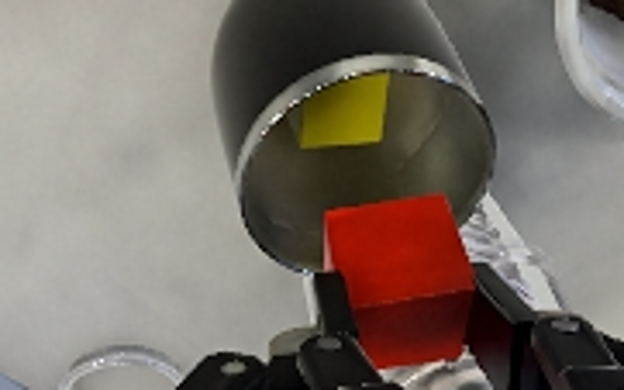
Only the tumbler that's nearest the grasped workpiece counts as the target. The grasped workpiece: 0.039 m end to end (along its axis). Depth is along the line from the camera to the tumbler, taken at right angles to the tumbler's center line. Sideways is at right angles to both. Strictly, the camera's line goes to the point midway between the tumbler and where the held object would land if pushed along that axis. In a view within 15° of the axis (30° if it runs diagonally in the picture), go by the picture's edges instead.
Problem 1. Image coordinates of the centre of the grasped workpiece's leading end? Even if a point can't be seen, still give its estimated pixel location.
(380, 234)
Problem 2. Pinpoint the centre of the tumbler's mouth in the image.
(368, 187)
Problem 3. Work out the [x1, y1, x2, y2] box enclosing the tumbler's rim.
[244, 71, 491, 276]
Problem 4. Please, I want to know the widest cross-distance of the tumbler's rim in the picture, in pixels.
256 px
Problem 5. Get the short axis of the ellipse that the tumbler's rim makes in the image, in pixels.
193 px
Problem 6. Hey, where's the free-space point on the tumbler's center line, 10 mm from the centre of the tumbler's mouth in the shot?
(376, 208)
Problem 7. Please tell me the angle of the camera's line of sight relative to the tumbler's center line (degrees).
40 deg
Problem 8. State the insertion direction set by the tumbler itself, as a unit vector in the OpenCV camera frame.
[-0.14, -0.67, 0.73]
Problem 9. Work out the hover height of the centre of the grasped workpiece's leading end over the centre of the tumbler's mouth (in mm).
11.6 mm
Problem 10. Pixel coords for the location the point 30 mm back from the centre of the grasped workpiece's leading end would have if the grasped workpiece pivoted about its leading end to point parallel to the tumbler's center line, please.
(408, 308)
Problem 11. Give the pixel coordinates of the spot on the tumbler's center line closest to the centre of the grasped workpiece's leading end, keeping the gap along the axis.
(378, 211)
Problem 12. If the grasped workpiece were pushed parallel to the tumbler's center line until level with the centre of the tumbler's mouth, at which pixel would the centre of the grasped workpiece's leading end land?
(371, 209)
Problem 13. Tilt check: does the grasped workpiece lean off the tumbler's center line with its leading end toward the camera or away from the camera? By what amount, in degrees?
toward, 5 deg
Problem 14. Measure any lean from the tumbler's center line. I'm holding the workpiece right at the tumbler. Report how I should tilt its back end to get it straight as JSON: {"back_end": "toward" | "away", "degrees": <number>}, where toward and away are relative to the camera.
{"back_end": "toward", "degrees": 5}
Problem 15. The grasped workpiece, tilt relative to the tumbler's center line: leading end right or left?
right
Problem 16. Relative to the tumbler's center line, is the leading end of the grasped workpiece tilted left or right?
right
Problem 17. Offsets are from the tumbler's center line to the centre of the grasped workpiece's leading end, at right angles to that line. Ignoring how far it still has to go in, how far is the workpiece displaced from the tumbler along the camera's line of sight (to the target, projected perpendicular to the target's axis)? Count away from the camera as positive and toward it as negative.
+8.8 mm
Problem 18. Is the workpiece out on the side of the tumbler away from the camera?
Yes
